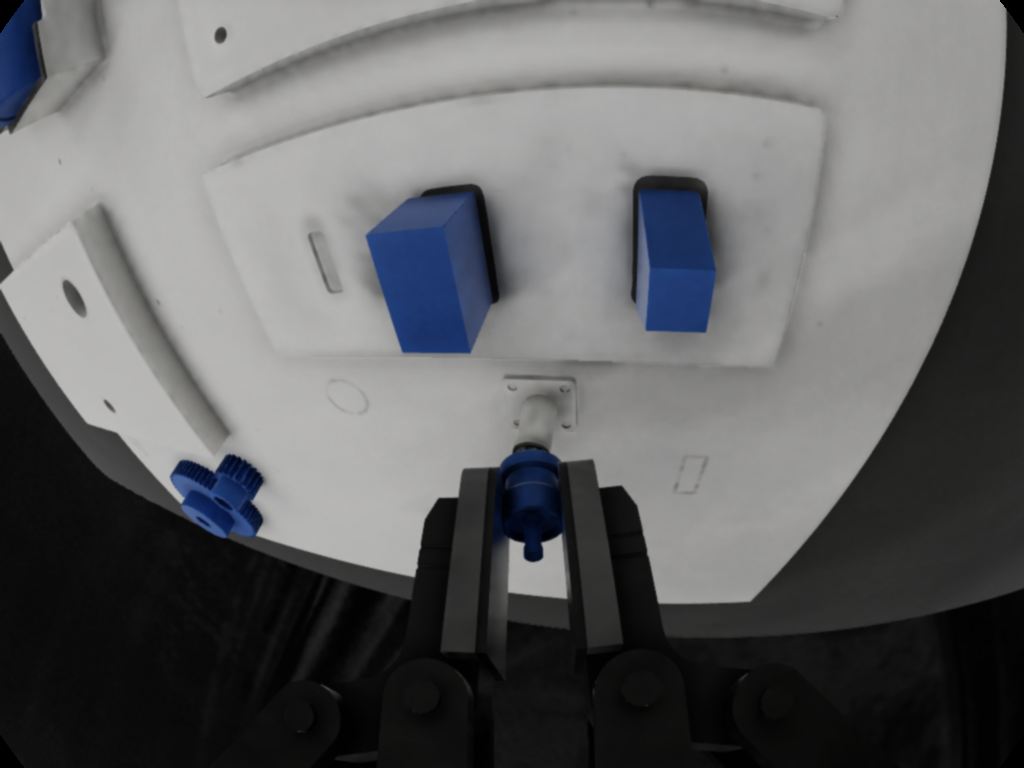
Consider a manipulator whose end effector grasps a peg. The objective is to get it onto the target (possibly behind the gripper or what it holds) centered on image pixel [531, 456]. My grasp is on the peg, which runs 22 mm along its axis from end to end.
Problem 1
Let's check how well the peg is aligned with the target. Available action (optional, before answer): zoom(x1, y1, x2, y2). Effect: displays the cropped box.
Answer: zoom(470, 420, 650, 600)
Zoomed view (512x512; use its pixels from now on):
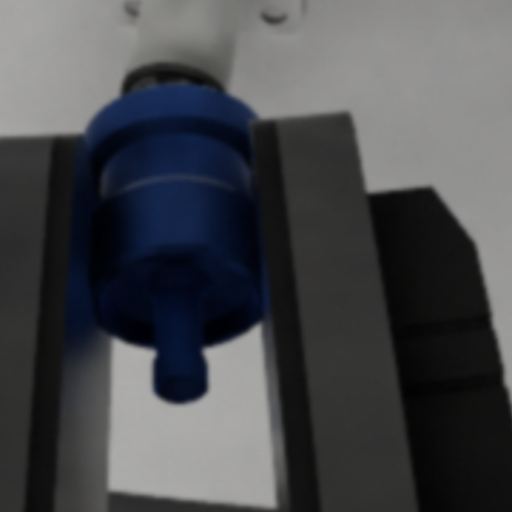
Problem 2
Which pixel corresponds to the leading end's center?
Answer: (174, 143)
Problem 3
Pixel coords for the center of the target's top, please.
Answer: (173, 103)
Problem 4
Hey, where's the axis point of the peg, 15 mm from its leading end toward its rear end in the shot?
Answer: (178, 305)
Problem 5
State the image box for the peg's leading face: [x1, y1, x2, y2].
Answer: [81, 78, 267, 201]
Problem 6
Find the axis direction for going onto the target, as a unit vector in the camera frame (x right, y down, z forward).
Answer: [0.18, -0.67, 0.72]
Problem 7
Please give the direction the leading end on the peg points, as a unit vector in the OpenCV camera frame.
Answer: [0.01, -0.60, 0.80]
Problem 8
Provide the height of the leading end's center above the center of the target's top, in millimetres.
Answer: 3
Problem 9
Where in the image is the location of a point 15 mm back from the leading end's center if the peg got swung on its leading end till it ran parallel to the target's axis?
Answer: (142, 313)
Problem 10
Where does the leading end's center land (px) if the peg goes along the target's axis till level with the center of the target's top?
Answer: (179, 116)
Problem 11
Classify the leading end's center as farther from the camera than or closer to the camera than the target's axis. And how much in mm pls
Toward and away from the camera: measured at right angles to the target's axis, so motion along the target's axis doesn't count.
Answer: 2 mm farther
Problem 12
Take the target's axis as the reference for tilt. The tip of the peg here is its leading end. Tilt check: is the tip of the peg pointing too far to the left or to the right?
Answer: left
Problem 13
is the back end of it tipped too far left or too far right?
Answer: right
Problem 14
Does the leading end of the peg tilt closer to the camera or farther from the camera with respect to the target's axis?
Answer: Farther
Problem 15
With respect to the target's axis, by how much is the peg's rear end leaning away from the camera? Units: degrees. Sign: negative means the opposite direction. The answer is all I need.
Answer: -7
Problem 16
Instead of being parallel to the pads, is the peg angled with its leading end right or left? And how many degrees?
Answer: 0°
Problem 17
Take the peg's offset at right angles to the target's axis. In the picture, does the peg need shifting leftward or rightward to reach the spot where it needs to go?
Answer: It needs shifting leftward.
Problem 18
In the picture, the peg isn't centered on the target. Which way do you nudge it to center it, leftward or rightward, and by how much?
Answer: Leftward, 1 mm
